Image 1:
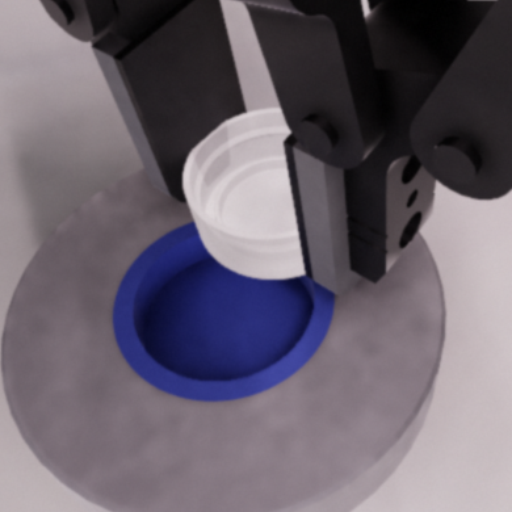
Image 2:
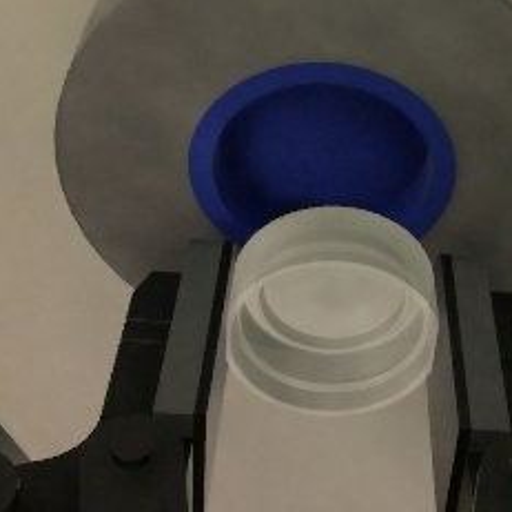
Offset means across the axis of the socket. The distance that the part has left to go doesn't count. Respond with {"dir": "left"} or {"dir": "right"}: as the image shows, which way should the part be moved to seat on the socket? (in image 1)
{"dir": "left"}

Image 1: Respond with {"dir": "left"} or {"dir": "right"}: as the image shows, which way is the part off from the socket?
{"dir": "right"}

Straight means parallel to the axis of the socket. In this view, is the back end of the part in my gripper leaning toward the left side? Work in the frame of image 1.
Yes

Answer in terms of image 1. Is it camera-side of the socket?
No.

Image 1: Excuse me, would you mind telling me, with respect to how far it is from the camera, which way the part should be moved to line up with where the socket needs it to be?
Nearer the camera
